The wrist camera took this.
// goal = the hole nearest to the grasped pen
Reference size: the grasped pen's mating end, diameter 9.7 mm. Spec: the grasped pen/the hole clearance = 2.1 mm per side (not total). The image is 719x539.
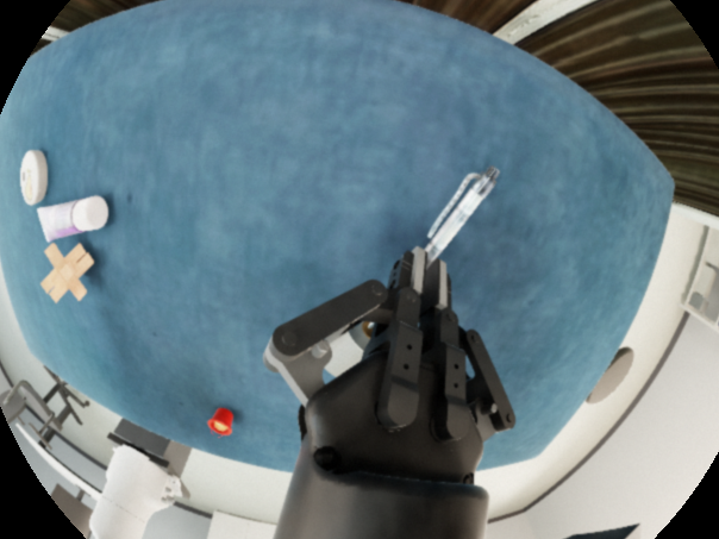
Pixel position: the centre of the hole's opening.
(371, 330)

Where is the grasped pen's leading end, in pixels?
(369, 327)

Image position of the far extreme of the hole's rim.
(375, 327)

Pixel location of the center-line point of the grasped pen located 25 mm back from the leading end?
(387, 306)

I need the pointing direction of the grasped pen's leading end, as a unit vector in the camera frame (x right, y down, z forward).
[-0.49, 0.72, 0.49]

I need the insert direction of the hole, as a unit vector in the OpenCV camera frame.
[-0.60, 0.63, 0.48]

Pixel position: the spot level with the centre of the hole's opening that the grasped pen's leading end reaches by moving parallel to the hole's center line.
(368, 328)

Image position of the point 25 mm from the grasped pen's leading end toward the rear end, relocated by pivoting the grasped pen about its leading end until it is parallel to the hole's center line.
(390, 309)

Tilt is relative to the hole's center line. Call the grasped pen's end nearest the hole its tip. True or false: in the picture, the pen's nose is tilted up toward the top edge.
False

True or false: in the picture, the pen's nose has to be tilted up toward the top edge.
True

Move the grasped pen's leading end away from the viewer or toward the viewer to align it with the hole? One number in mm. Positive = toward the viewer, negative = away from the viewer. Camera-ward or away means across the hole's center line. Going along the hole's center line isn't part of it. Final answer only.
0

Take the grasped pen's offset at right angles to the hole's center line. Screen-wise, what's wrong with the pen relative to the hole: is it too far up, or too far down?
It's too far up on the screen.

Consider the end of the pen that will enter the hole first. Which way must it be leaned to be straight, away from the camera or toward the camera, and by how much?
Toward the camera, 2°

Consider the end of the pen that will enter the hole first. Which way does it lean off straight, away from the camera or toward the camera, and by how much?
Away from the camera, 2°

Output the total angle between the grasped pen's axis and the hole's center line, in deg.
8°
